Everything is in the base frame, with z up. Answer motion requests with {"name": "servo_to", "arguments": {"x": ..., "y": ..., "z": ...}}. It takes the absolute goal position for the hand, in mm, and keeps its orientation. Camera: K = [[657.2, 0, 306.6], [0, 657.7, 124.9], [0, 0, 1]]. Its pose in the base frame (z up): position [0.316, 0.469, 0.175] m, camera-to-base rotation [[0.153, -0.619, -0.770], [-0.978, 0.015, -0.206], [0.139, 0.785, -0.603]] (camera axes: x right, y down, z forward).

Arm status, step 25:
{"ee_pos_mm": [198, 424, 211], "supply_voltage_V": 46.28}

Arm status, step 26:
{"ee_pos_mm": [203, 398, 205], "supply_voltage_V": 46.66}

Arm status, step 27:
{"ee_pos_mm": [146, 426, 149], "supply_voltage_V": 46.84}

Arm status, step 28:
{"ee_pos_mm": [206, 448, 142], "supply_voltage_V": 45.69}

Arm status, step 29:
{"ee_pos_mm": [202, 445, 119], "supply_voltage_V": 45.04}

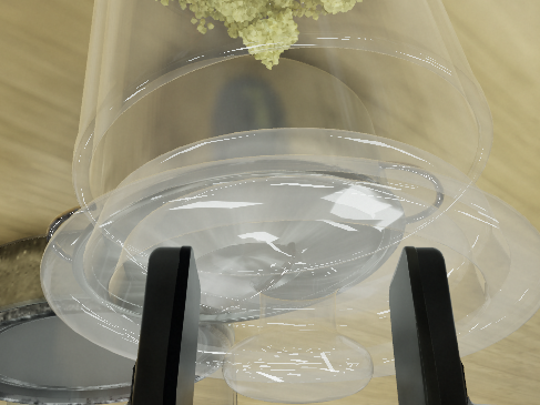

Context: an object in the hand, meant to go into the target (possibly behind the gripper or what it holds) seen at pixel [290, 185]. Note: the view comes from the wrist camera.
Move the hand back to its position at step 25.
{"name": "servo_to", "arguments": {"x": 198, "y": 424, "z": 211}}
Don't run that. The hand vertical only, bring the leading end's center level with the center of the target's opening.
{"name": "servo_to", "arguments": {"x": 202, "y": 445, "z": 107}}
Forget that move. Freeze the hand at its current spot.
{"name": "servo_to", "arguments": {"x": 202, "y": 445, "z": 119}}
